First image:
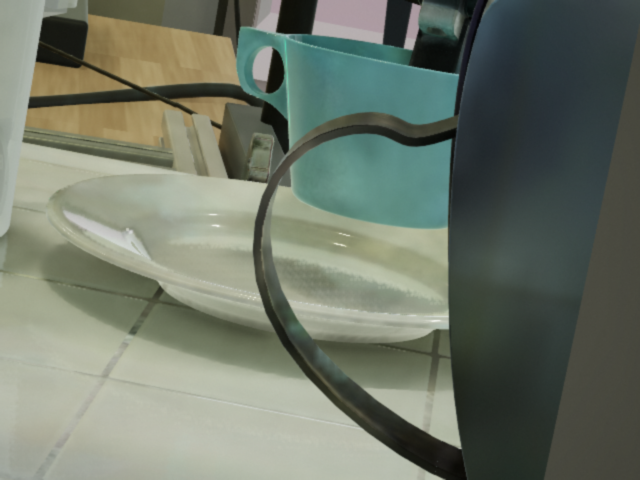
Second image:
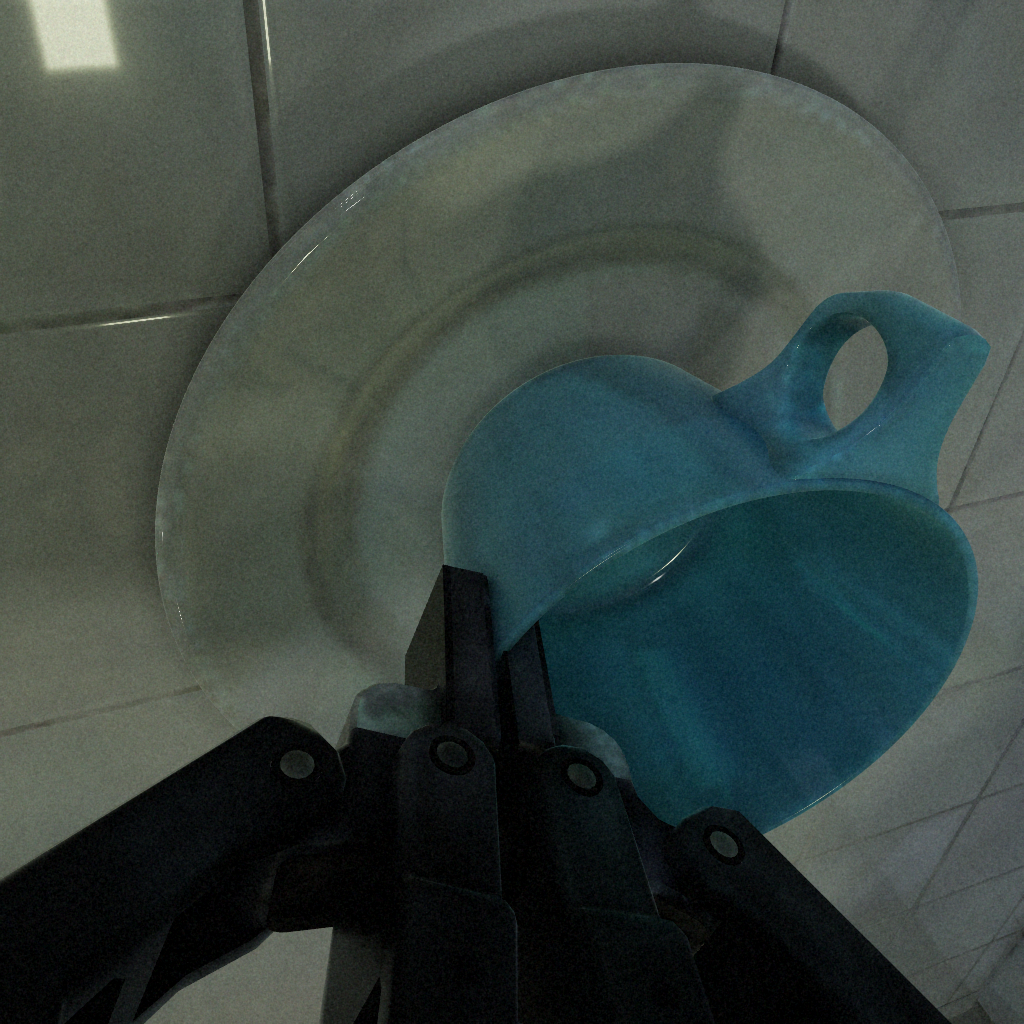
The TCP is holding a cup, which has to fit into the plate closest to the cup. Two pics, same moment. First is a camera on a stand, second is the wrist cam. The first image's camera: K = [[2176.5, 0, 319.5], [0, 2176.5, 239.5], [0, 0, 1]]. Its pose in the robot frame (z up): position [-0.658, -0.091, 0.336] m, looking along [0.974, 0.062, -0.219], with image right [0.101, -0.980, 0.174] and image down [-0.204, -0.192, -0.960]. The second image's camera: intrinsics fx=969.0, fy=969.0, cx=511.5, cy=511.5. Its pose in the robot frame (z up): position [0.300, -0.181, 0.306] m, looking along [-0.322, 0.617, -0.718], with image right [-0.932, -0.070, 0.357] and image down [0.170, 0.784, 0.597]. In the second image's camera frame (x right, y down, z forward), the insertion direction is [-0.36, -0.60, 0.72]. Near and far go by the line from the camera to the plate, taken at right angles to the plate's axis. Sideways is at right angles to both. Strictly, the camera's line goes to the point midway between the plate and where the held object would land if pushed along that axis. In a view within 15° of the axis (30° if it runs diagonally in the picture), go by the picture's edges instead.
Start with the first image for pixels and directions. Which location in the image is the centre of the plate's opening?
(310, 243)
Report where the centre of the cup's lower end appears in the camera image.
(372, 211)
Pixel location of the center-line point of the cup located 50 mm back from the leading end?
(397, 92)
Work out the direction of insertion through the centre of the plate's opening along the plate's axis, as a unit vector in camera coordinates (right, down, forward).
[-0.17, 0.96, 0.22]
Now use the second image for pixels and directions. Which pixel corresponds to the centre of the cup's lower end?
(589, 487)
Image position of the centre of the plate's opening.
(603, 513)
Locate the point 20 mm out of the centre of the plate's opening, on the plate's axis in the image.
(639, 564)
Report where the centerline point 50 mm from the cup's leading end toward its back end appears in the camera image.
(690, 645)
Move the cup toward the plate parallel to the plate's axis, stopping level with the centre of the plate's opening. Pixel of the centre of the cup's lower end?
(562, 449)
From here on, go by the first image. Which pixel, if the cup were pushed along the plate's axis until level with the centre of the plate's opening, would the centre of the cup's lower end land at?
(366, 246)
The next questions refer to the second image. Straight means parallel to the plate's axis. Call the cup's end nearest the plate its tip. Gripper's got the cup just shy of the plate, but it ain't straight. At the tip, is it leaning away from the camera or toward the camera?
Away
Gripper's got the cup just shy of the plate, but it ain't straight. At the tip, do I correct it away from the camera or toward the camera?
Toward
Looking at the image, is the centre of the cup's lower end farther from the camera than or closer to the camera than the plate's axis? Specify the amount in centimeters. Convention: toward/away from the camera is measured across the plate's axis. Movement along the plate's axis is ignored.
closer, 2.6 cm
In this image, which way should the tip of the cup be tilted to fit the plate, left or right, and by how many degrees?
Left, 2 degrees
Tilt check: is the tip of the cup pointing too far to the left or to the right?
right
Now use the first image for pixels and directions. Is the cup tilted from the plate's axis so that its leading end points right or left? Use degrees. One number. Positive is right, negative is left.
-1
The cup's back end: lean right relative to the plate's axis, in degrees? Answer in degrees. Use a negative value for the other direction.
1
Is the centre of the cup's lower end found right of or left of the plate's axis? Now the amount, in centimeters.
right, 2.3 cm
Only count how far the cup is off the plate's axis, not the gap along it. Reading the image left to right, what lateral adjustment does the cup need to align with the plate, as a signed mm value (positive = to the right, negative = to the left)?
-23 mm
